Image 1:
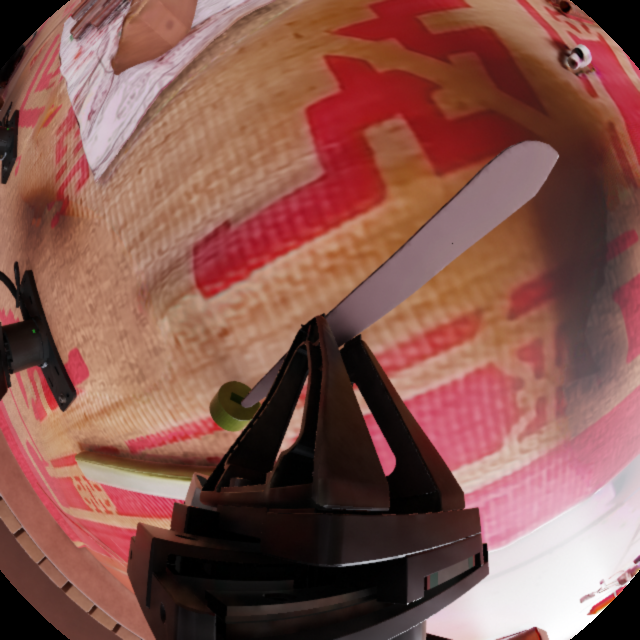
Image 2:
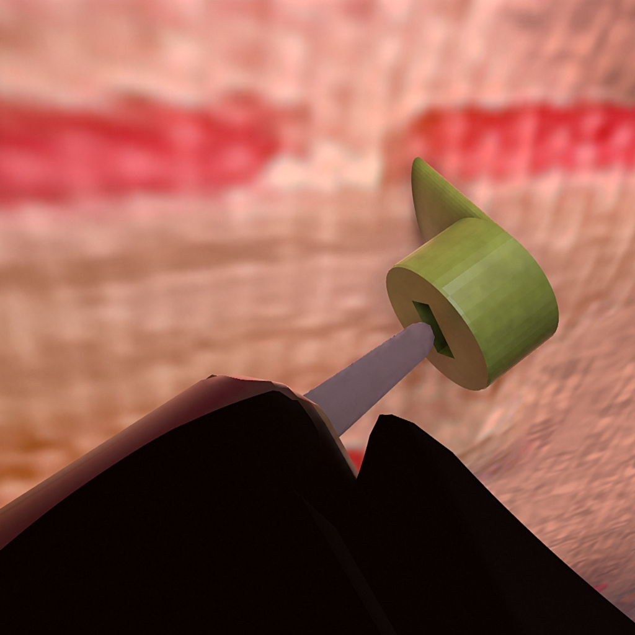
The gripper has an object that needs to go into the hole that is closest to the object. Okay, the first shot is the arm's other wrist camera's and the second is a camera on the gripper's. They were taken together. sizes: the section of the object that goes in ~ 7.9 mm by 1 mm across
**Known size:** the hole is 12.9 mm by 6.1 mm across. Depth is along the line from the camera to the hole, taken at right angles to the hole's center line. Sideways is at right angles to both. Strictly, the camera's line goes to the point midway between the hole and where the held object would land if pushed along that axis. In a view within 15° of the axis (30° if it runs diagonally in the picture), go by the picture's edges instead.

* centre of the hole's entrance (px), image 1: (239, 400)
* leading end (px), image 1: (243, 406)
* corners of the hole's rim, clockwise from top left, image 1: (231, 391), (249, 401), (247, 408), (229, 399)
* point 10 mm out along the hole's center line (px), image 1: (246, 392)
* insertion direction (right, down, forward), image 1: [-0.60, 0.66, 0.46]
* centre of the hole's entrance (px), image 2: (433, 329)
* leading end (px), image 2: (432, 330)
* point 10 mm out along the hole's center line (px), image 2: (392, 360)
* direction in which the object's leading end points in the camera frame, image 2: [0.79, -0.52, 0.32]
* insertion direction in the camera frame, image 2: [0.80, -0.56, 0.21]
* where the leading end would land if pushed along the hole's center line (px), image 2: (441, 323)
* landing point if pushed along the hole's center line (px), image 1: (241, 407)
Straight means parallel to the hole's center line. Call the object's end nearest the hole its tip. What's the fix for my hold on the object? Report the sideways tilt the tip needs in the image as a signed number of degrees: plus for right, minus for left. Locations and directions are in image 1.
5.3°
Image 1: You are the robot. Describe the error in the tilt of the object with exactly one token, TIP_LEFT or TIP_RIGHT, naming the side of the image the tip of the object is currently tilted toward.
TIP_LEFT
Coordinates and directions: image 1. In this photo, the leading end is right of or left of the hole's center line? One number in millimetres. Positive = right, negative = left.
4.1
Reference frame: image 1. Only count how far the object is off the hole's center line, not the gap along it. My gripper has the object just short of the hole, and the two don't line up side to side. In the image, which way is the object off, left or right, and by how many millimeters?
Right, 4.1 mm
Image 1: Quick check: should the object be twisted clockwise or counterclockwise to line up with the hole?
clockwise
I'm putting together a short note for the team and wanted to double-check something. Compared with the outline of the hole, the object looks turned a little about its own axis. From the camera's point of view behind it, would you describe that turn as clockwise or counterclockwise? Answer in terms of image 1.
Counterclockwise
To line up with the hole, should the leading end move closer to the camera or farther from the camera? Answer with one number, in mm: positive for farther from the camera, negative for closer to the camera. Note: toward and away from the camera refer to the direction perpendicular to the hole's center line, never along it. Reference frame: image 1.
3.4
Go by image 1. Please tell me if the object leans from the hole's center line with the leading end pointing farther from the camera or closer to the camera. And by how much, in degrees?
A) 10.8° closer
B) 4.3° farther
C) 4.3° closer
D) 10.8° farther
B
